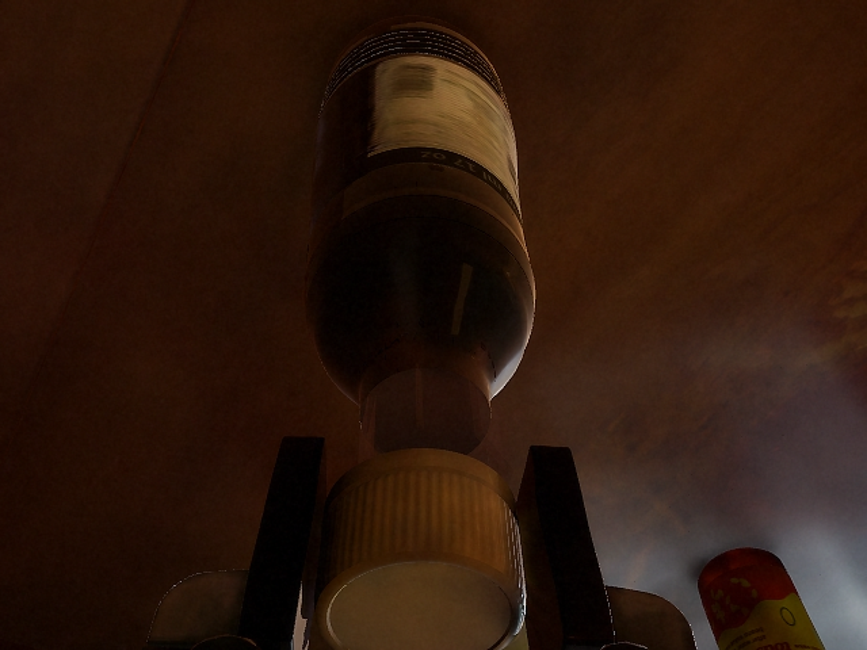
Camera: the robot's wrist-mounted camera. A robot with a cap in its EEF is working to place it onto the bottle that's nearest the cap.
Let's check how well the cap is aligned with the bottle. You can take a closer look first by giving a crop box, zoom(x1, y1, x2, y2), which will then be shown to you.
zoom(270, 310, 610, 650)
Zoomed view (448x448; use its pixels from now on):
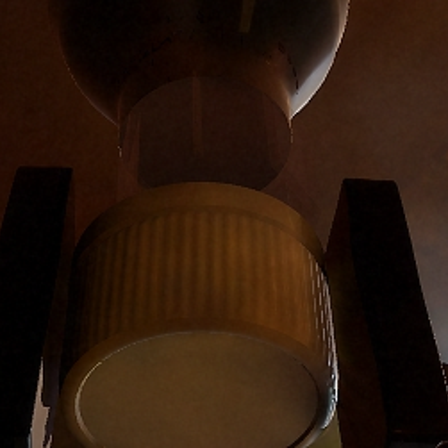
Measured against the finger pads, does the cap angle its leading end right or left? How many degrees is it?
0 deg
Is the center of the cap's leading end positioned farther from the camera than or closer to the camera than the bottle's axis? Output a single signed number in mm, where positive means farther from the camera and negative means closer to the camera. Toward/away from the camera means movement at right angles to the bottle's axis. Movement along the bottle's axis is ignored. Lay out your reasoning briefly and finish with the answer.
Leading end at (198, 272), bottle at (216, 228)
Gap along the axis ≈ 4.8 mm
Pushed straight on, it lands at (197, 245)
Its miss has a component of 15.7 px farther from the camera
Scale that way ≈ 5.23 px/mm
Offset = 15.7 / 5.23 = 3.0 mm
Final answer: 3.0
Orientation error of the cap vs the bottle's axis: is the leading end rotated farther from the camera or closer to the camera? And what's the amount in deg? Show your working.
If it were straight, the cap would be seen about 49° from end-on
It's seen about 50° from end-on
Its tail end leans 50 - 49 = 1° farther from the camera, so its leading end points closer to the camera
Final answer: 1 deg closer
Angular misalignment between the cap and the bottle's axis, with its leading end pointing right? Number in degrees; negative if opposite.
1
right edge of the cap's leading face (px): (326, 268)
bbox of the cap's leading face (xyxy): [71, 181, 324, 351]
